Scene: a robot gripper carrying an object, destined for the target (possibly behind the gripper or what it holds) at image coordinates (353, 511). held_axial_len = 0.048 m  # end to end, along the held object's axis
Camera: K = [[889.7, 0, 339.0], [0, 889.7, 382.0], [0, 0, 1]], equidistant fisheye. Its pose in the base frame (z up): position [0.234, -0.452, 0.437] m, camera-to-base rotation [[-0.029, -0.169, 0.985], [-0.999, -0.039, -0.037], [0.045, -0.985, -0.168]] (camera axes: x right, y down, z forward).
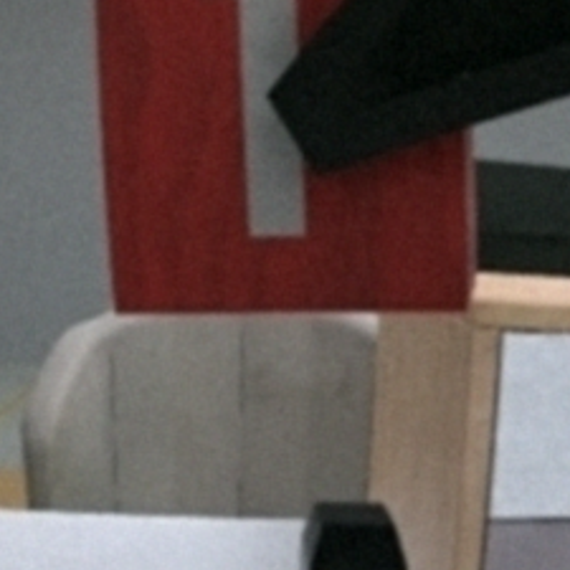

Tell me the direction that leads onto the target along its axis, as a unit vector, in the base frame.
[0.00, 0.00, -1.00]
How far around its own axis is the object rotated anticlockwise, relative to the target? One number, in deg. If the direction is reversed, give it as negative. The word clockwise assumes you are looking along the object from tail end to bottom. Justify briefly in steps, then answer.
Across its bottom, its midline runs from [145, 300] to [472, 298]
Matched to the target, that would run from [134, 307] to [470, 292]
So it's rolled about 13° clockwise
So: -13
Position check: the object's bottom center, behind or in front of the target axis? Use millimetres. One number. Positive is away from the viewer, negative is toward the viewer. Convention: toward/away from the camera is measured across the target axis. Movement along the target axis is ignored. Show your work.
Bottom at [302, 298], target at [353, 511]
Gap along the axis ≈ 25.7 mm
Pushed straight on, it lands at [294, 508]
Its miss has a component of 1.0 px away from the viewer
Scale that way ≈ 2.5 px/mm
Offset = 1.0 / 2.5 = 0.4 mm
So: 0.4
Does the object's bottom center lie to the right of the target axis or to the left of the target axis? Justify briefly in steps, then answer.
Bottom at [302, 298], target at [353, 511]
Gap along the axis ≈ 25.7 mm
Pushed straight on, it lands at [294, 508]
Its miss has a component of 59.4 px to the left
Scale that way ≈ 8.15 px/mm
Offset = 59.4 / 8.15 = 7.3 mm
So: Left
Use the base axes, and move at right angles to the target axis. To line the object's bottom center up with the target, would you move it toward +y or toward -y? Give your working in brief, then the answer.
Move to the right ≈ 7.3 mm, along [-0.03, -1.00, 0.00]
Move away from the viewer ≈ -0.4 mm, along [1.00, -0.03, 0.00]
y: 7.3 × -1.0 + -0.4 × -0.03 = -7.3 mm
So: -y
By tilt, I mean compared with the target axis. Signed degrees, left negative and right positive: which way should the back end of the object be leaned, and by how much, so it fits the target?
+5°
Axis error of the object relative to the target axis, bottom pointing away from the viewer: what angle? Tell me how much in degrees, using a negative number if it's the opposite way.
6
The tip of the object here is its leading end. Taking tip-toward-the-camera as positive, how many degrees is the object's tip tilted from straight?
-6 degrees
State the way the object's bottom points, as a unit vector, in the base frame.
[0.10, -0.09, -0.99]
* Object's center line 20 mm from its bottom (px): [294, 128]
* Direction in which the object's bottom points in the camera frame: [0.04, 0.96, 0.26]
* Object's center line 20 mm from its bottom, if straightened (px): [309, 129]
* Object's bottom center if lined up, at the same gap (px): [364, 301]
